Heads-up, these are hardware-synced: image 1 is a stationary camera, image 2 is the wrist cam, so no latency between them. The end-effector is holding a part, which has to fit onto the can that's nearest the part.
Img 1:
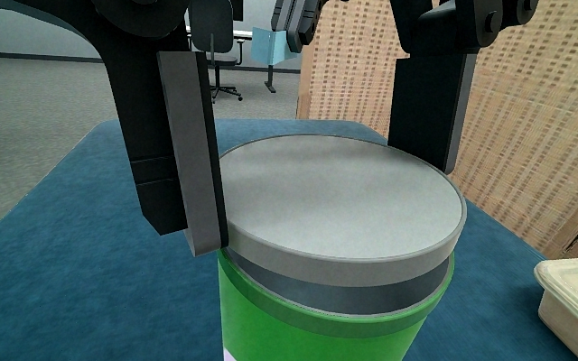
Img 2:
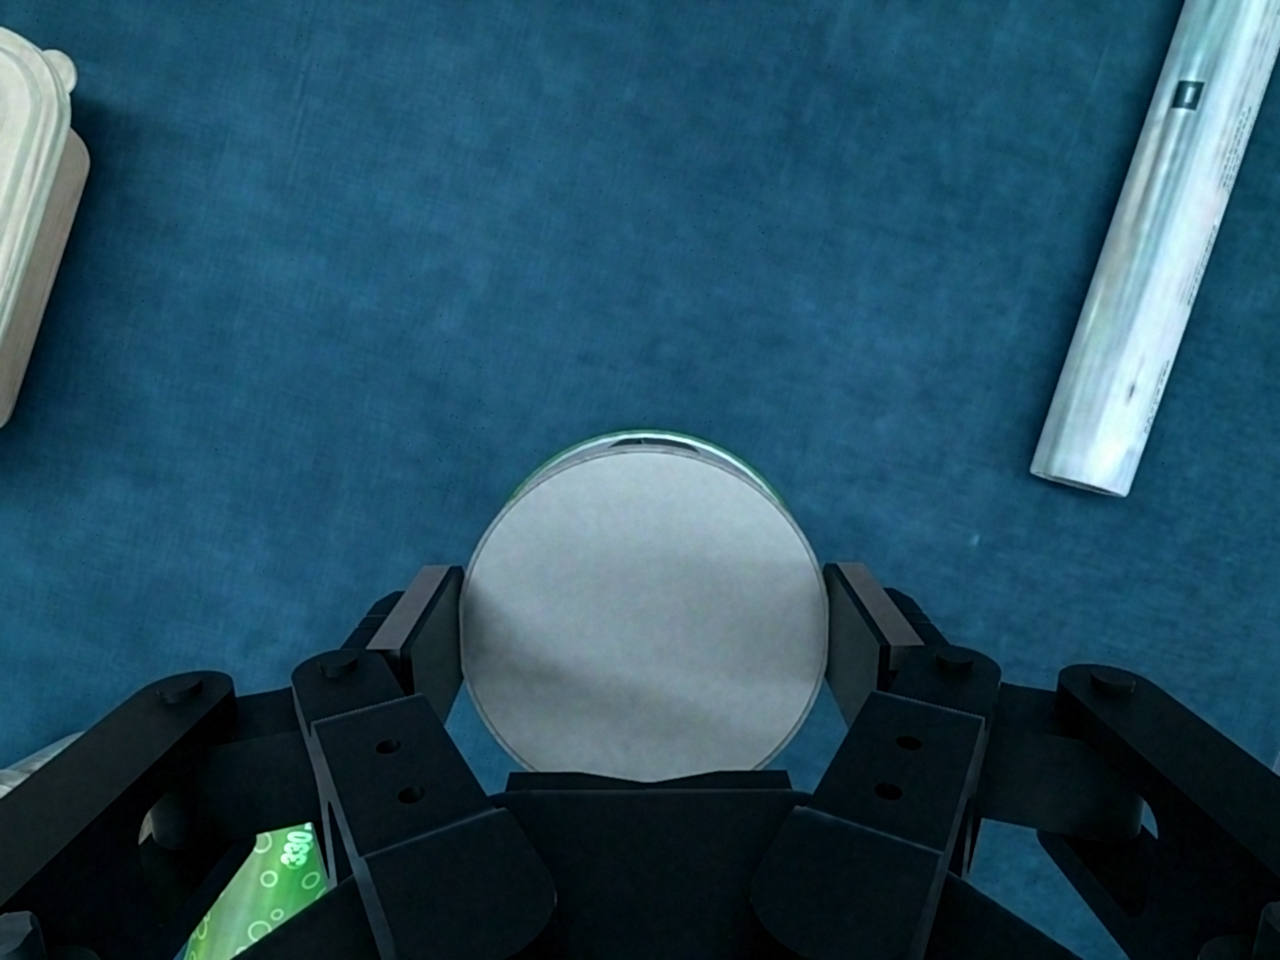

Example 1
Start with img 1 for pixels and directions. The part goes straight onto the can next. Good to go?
Not yet. Swing the part's rear end 3.3° right, pivoting on its leading end. Shift the part 2 mm right and 3 mm toward the camera. Then guide it straight on.

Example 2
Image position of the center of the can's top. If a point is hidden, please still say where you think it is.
[330, 213]

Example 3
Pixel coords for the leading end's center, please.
[326, 192]

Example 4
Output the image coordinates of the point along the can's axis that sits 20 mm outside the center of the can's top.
[343, 152]

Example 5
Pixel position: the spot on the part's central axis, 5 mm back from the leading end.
[328, 177]

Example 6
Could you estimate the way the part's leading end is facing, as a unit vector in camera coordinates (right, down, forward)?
[-0.04, 0.88, 0.47]

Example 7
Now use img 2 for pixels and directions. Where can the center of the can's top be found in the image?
[644, 598]

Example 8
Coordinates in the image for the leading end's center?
[643, 622]

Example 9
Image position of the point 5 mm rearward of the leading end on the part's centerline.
[643, 630]

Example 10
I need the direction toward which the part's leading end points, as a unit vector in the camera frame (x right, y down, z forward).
[0.00, -0.12, 0.99]

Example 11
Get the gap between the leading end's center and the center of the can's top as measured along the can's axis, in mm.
5

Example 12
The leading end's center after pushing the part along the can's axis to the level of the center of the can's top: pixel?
[644, 616]

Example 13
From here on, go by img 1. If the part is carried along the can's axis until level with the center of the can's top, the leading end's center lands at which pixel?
[323, 206]

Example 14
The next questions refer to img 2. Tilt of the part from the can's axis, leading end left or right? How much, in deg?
1.3° left
